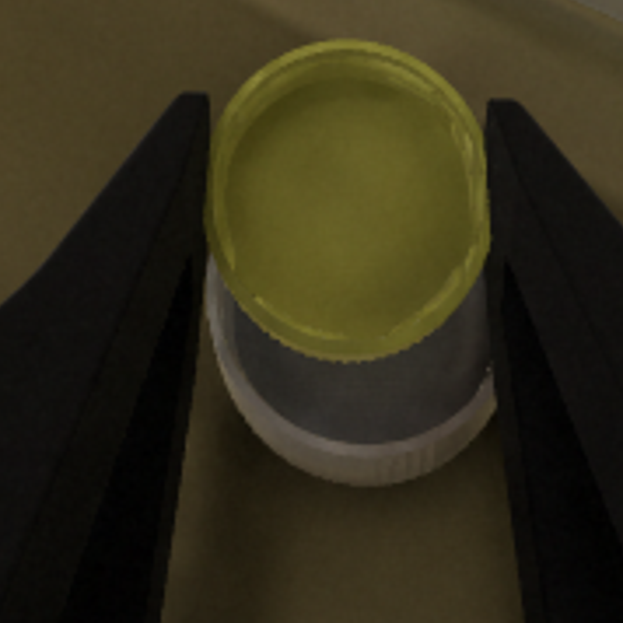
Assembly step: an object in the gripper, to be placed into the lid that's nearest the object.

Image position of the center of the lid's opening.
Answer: [363, 272]

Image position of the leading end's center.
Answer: [346, 206]

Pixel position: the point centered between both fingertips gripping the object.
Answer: [346, 141]

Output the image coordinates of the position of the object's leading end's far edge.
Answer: [346, 70]

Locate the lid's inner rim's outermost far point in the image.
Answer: [360, 134]

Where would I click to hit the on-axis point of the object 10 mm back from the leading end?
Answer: [348, 185]

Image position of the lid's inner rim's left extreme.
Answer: [214, 272]

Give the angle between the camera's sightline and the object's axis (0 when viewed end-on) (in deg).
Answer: 11 degrees

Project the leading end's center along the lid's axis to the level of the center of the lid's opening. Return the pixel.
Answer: [348, 301]

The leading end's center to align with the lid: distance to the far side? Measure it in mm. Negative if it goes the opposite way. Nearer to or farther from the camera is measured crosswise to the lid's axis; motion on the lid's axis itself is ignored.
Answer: +3.4

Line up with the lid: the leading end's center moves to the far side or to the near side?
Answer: far side

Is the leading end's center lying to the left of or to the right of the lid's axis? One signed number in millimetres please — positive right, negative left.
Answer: -1.9

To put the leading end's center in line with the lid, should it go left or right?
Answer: right

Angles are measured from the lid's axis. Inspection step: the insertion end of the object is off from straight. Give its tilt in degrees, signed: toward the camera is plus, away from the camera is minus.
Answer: -16°

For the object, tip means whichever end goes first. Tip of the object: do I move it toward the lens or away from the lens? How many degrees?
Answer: Toward the lens, 16°

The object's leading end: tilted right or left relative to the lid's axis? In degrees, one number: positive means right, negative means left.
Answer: -2

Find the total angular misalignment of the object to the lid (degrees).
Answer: 16 degrees
